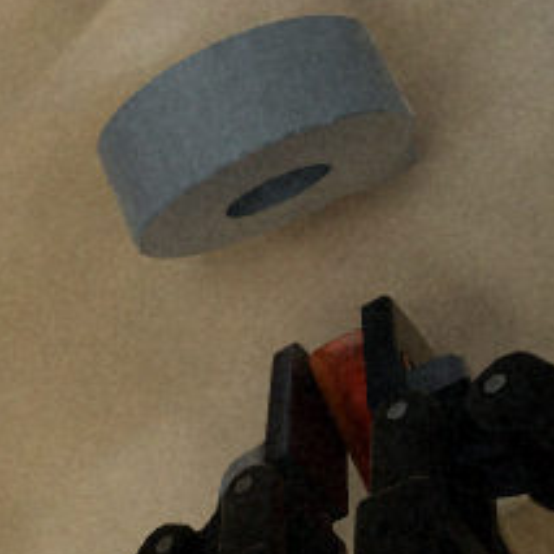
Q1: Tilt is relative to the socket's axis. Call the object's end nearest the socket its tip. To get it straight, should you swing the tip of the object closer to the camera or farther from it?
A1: closer
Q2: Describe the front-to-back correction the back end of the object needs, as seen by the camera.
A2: Leaning away from the camera
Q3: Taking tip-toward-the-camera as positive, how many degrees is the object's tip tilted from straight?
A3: -6 degrees
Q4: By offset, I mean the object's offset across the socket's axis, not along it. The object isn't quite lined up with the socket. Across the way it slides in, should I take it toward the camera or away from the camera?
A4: toward
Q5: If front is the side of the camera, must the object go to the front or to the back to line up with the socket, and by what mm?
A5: To the front, 14.1 mm.
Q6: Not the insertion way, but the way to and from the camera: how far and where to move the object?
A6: 14.1 mm closer to the camera
